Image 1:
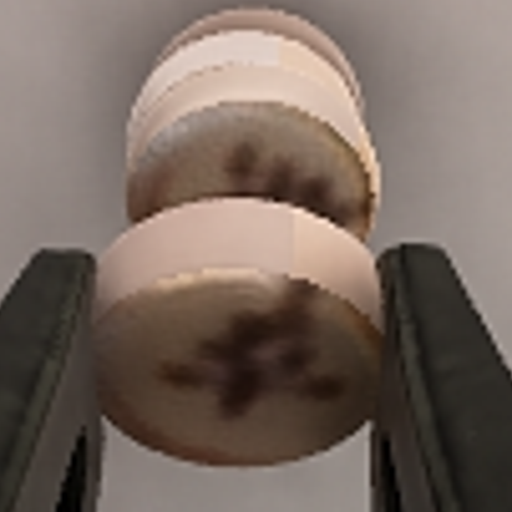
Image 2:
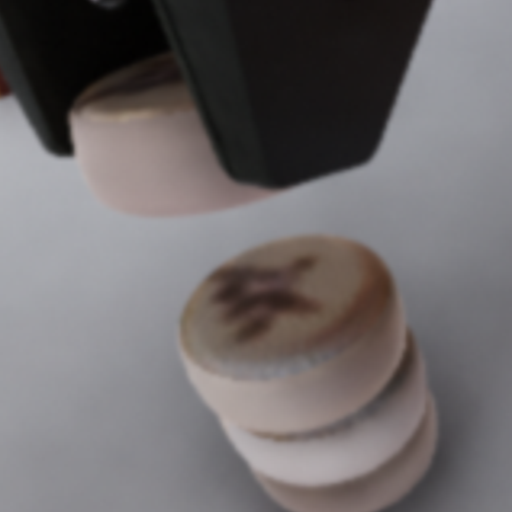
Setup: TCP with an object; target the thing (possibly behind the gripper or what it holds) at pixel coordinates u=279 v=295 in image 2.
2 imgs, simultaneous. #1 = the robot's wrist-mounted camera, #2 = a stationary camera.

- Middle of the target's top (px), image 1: (250, 210)
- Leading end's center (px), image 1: (238, 301)
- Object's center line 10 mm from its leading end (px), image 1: (236, 383)
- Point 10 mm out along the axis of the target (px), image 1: (248, 262)
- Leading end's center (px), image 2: (222, 162)
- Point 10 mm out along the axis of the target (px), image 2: (254, 225)
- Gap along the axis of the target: 18.9 mm
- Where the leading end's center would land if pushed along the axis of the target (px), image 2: (275, 305)
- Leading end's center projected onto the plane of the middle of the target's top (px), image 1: (244, 197)
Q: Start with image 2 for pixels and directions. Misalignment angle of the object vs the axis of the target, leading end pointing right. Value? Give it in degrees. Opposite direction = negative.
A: -6.5
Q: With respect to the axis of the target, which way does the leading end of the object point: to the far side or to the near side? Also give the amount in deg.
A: Near side, 5.5 degrees
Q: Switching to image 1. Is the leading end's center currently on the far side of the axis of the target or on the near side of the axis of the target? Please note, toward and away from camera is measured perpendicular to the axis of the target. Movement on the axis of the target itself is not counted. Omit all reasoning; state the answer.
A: Near side
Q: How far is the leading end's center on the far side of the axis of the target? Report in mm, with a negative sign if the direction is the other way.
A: -1.5
